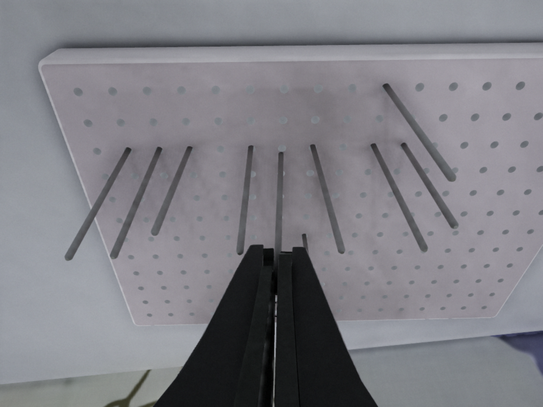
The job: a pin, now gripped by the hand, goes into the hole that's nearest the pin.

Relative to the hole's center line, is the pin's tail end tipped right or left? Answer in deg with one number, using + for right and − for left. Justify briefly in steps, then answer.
Leading end at (281, 153)
50 mm back along its center line: (277, 273)
If it were straight, that would be at (291, 269)
The difference has a component of 14.0 px left
At about 4.58 px/mm, that's 14.0 / 4.58 = 3.1 mm
Its tail end leans asin(3.1 / 50) = 4° that way, so its leading end points right
Final answer: -4

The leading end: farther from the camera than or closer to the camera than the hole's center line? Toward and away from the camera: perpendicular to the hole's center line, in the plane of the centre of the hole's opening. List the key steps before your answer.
Leading end at (281, 153), hole at (282, 148)
Gap along the axis ≈ 0.4 mm
Pushed straight in, it lands at (281, 152)
Its miss has a component of 4.2 px farther from the camera
Scale that way ≈ 2.69 px/mm
Offset = 4.2 / 2.69 = 1.6 mm
Final answer: farther

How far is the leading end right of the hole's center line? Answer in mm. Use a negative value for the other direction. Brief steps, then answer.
Leading end at (281, 153), hole at (282, 148)
Gap along the axis ≈ 0.4 mm
Pushed straight in, it lands at (281, 152)
Its miss has a component of 1.4 px left
Scale that way ≈ 3.08 px/mm
Offset = 1.4 / 3.08 = 0.5 mm
Final answer: -0.5

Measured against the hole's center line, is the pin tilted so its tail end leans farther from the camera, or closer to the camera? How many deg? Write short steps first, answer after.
If it were straight, the pin would be seen about 30° from end-on
It's seen about 32° from end-on
Its tail end leans 32 - 30 = 2° farther from the camera, so its leading end points closer to the camera
Final answer: 2 degrees farther
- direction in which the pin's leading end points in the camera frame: [0.04, -0.63, 0.77]
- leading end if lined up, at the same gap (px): (282, 148)
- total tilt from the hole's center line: 4 degrees
